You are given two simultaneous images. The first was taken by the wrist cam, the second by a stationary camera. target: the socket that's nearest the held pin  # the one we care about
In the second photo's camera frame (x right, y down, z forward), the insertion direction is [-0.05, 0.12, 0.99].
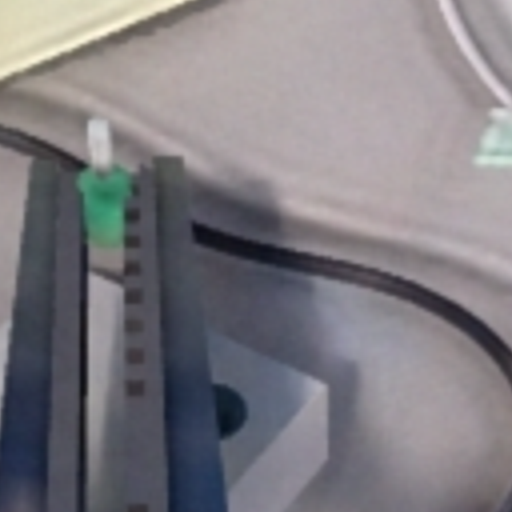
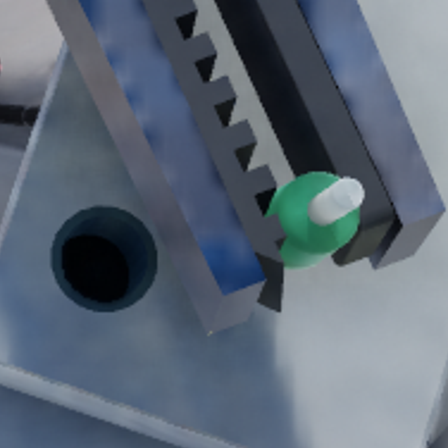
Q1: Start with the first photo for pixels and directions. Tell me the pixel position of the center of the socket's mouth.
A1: (207, 411)
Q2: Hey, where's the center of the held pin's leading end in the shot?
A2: (110, 234)
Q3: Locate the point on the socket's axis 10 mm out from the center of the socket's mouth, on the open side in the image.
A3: (202, 356)
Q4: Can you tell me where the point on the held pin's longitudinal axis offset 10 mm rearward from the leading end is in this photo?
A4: (102, 168)
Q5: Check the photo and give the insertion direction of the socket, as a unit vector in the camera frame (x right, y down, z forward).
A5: [0.13, 0.83, 0.54]
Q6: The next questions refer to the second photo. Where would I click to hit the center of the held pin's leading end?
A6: (292, 229)
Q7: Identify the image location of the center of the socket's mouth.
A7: (104, 258)
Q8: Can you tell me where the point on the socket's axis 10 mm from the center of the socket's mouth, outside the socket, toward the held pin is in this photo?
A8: (122, 240)
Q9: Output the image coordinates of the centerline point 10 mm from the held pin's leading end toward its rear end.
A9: (324, 208)
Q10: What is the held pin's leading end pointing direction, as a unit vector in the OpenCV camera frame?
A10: [-0.03, 0.10, 0.99]
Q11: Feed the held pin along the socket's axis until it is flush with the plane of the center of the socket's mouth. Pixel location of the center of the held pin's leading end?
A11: (221, 278)
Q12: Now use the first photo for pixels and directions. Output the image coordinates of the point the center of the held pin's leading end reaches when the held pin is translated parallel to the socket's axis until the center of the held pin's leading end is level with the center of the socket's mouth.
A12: (131, 385)
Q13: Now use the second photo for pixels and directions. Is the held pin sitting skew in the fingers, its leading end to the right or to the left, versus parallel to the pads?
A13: Left
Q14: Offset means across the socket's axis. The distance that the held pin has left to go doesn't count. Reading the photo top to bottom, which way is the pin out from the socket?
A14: Toward the bottom
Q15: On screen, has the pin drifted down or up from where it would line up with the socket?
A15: Down
